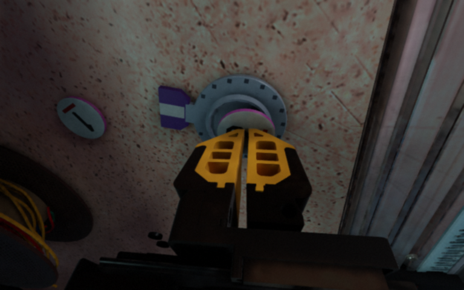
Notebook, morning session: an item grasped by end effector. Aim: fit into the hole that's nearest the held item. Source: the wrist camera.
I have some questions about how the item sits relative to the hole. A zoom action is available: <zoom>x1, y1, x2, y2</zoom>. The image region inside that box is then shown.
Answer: <zoom>180, 30, 330, 180</zoom>
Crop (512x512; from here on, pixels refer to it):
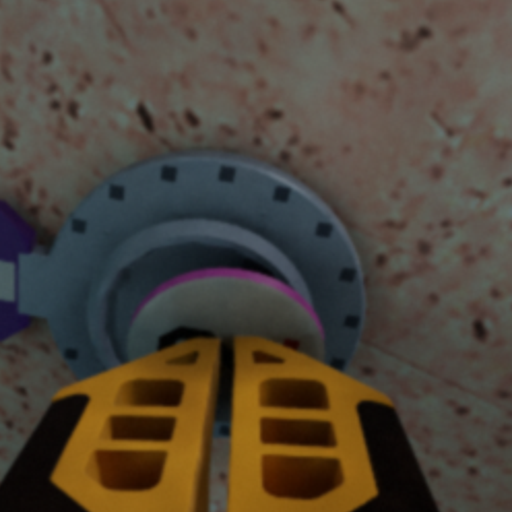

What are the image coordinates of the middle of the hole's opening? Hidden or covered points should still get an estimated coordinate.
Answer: (197, 335)

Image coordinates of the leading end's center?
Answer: (225, 346)

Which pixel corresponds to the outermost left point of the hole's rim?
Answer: (100, 321)

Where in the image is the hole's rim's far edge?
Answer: (186, 411)

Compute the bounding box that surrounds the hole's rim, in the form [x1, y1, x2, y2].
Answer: [101, 246, 296, 410]

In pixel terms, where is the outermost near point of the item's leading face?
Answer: (239, 267)

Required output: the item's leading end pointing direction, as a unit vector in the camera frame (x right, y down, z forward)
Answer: [0.10, -0.72, 0.69]

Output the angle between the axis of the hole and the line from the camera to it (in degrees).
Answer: 33

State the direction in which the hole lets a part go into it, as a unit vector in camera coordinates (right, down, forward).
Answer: [0.12, -0.60, 0.79]

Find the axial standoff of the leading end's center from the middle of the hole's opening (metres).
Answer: 0.0068

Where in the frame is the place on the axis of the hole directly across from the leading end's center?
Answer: (194, 352)

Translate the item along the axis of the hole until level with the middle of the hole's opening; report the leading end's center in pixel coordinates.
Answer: (227, 328)

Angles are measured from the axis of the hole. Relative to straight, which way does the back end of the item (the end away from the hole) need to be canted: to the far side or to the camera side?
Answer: Camera side

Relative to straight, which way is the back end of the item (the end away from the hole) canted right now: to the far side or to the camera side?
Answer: Far side

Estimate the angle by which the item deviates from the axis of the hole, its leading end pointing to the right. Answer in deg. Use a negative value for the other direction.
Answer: -2

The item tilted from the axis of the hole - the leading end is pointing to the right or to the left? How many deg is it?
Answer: 2° left

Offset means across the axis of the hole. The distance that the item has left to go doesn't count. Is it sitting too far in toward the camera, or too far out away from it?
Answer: Too far in toward the camera

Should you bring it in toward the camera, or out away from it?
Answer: Out away from it

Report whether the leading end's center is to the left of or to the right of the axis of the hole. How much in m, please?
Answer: 0.0062 m right

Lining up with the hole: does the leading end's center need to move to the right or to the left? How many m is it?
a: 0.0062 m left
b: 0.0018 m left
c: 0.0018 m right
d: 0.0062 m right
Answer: a
